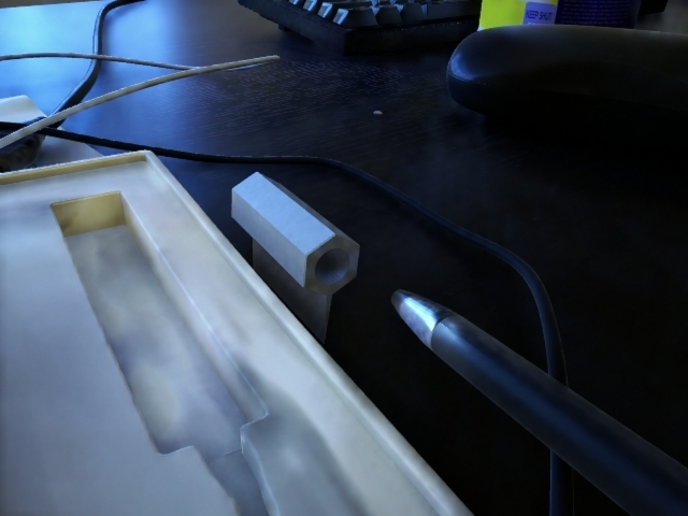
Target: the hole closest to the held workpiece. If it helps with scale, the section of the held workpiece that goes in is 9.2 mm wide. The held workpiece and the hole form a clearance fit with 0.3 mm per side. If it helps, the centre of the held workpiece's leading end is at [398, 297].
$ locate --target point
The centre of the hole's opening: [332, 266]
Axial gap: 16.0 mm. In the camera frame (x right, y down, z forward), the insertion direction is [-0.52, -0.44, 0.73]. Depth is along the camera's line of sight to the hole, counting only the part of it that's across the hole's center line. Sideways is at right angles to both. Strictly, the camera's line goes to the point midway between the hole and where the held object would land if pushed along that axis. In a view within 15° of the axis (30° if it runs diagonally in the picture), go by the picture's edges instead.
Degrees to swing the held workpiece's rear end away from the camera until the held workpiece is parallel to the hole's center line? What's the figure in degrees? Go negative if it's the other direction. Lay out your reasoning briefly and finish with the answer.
If it were straight, the held workpiece would be seen about 49° from end-on
It's seen about 36° from end-on
Its rear end leans 49 - 36 = 13° nearer to the camera, so its leading end points further from the camera
Final answer: +13
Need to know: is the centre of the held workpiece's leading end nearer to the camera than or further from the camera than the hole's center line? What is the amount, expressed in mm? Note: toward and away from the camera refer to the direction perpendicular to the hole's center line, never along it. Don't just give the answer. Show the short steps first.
Leading end at [398, 297], hole at [332, 266]
Gap along the axis ≈ 16.0 mm
Pushed straight in, it lands at [360, 266]
Its miss has a component of 21.6 px further from the camera
Scale that way ≈ 2.97 px/mm
Offset = 21.6 / 2.97 = 7.3 mm
Final answer: further, 7.3 mm
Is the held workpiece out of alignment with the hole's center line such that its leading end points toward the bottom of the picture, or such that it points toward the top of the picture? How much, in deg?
down, 1°
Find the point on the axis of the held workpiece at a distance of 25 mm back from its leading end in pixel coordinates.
[459, 343]
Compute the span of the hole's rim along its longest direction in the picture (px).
41 px
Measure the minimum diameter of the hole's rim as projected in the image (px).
30 px
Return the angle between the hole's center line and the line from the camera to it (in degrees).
43°
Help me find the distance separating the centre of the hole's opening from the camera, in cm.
14.8 cm
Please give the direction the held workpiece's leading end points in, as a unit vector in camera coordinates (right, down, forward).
[-0.39, -0.30, 0.87]
